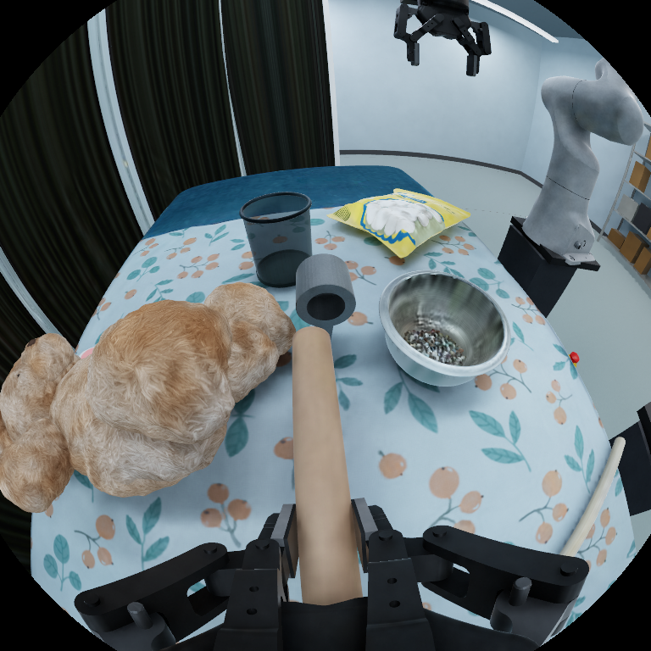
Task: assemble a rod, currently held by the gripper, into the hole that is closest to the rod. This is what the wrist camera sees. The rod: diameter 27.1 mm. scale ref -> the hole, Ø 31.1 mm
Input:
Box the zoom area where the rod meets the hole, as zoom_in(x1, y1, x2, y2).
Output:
zoom_in(170, 270, 380, 480)
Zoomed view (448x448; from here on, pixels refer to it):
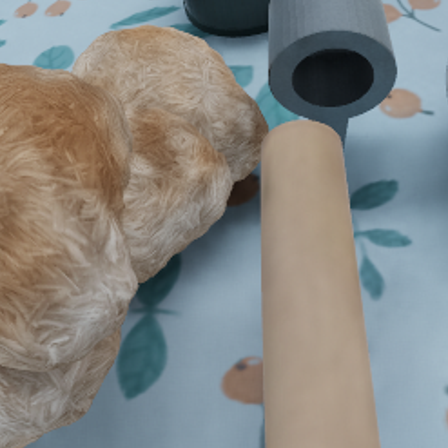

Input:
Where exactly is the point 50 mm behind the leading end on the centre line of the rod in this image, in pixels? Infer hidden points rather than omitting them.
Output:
(310, 277)

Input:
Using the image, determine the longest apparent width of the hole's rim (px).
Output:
83 px

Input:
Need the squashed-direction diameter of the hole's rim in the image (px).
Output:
58 px

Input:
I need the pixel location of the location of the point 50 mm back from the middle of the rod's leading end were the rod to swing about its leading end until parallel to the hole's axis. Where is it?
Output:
(309, 283)

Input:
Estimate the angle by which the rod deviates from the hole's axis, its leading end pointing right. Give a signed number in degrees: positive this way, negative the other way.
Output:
-1

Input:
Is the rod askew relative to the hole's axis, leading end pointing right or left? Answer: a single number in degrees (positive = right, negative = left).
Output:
-1

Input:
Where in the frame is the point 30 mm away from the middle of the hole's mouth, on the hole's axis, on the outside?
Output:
(339, 141)

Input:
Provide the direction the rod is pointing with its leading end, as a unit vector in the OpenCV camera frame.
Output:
[-0.08, -0.69, 0.72]

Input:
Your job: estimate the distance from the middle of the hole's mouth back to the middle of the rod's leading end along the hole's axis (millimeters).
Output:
32.8 mm

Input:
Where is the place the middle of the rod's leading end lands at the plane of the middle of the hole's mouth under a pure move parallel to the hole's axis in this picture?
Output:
(298, 78)

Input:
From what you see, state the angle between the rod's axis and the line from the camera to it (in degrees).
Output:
47 degrees

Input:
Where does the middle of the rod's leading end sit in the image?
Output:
(301, 147)

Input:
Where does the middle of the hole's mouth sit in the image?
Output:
(333, 79)

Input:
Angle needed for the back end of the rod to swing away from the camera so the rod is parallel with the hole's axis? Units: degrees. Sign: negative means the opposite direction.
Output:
+5

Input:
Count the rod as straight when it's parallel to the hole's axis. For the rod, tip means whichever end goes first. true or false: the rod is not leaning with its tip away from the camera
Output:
false
